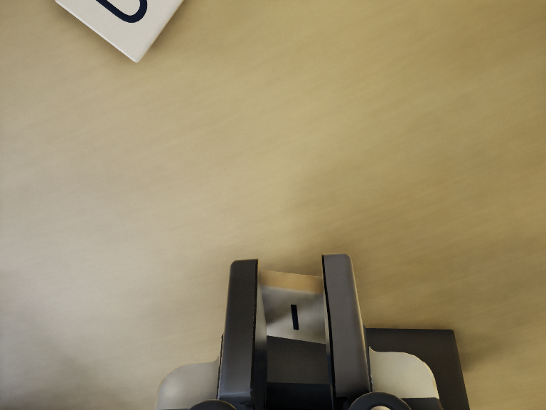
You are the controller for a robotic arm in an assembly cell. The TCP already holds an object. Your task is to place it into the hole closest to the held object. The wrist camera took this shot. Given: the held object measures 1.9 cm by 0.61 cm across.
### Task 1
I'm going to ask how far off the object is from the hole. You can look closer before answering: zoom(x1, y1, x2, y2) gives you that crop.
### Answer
zoom(220, 220, 410, 410)
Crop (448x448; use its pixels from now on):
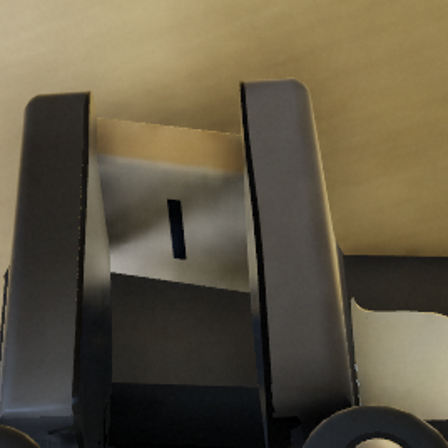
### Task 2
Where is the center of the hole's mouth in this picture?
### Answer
[172, 416]
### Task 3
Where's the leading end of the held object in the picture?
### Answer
[188, 263]
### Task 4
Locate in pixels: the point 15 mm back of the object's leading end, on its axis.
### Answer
[179, 172]
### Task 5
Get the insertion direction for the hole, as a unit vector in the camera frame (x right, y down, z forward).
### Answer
[0.10, 0.81, 0.58]
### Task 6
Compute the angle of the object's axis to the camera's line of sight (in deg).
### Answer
37°
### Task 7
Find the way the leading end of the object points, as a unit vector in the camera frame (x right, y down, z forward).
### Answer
[0.09, 0.77, 0.63]
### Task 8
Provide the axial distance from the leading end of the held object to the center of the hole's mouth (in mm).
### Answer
12.5 mm
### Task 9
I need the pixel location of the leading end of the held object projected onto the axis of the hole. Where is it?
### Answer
[163, 343]
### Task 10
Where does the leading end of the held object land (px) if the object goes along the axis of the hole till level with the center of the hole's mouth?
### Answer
[195, 336]
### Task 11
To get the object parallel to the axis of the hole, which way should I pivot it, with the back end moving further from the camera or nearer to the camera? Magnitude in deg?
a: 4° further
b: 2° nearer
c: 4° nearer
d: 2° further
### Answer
a
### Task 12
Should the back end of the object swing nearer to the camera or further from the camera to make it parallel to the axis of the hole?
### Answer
further
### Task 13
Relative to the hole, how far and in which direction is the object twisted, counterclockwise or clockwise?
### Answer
It's twisted 8° clockwise.
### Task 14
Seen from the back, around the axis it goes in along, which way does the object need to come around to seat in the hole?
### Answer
Counterclockwise
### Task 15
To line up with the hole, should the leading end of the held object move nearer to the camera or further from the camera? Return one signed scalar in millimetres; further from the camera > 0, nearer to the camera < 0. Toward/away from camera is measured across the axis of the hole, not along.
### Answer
-10.3
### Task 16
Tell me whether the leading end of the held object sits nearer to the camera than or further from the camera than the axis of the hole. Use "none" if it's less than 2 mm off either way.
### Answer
further
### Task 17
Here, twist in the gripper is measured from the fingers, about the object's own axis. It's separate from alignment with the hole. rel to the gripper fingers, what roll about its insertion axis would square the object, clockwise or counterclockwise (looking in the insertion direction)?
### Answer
counterclockwise
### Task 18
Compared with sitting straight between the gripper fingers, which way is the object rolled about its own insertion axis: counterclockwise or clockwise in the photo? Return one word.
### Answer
clockwise
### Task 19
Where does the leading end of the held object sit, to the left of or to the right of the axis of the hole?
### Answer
right
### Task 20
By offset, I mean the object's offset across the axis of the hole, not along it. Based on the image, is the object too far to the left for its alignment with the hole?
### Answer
No
